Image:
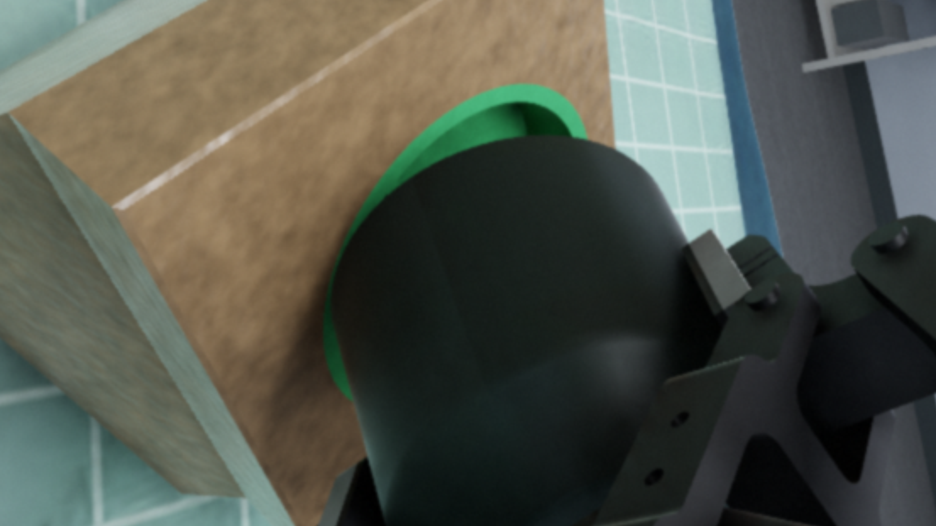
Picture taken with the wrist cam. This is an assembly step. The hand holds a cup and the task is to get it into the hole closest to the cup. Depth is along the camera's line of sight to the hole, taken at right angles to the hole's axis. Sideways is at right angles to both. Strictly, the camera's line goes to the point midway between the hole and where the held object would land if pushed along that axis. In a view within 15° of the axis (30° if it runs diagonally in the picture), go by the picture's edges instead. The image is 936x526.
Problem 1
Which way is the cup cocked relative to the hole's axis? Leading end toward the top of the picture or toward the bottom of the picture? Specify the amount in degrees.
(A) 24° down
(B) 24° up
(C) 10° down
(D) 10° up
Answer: B

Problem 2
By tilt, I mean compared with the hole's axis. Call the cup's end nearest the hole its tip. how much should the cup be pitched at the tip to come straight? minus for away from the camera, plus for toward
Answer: +19°

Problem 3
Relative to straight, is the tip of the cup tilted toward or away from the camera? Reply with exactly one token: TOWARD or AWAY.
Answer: AWAY

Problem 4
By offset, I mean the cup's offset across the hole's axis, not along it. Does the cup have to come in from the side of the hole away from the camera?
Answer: No

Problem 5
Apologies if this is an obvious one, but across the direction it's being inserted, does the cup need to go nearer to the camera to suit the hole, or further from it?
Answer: further

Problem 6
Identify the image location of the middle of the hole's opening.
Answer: (472, 251)

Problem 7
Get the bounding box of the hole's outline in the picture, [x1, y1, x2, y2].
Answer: [340, 102, 578, 394]

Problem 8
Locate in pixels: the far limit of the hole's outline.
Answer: (537, 295)

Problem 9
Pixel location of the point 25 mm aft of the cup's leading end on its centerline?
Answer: (543, 367)

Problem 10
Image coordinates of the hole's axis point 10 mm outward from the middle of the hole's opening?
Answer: (502, 271)

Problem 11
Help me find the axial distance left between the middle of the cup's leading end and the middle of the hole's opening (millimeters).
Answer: 20

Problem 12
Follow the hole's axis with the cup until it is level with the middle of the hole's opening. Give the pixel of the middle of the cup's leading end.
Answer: (446, 237)

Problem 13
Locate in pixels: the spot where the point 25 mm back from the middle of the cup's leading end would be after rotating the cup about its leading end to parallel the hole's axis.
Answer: (598, 340)
